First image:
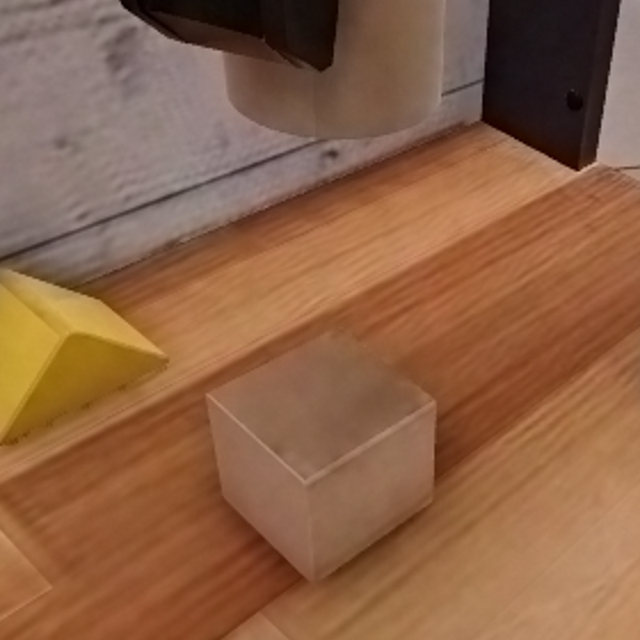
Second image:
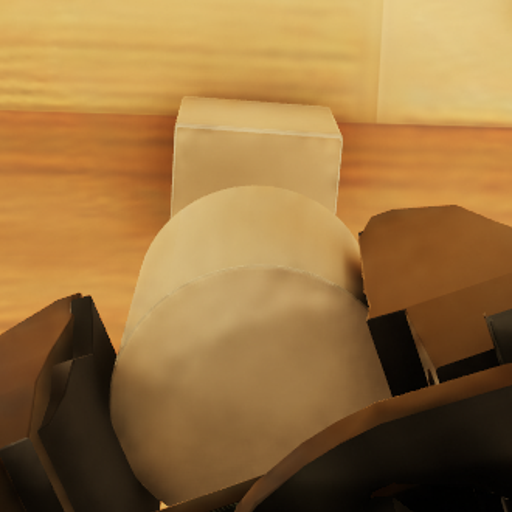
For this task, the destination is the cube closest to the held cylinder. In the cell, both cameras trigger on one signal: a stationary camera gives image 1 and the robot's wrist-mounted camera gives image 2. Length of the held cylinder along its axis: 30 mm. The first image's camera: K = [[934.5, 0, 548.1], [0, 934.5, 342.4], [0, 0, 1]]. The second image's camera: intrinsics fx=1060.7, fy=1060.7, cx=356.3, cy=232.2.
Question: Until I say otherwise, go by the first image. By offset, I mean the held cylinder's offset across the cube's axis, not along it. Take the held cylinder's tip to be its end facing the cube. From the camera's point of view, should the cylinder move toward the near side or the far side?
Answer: Toward the far side.
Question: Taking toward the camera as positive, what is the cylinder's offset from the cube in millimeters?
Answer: 4 mm
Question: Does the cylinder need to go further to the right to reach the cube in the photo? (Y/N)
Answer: N
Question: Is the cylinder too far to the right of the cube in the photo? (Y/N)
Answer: Y
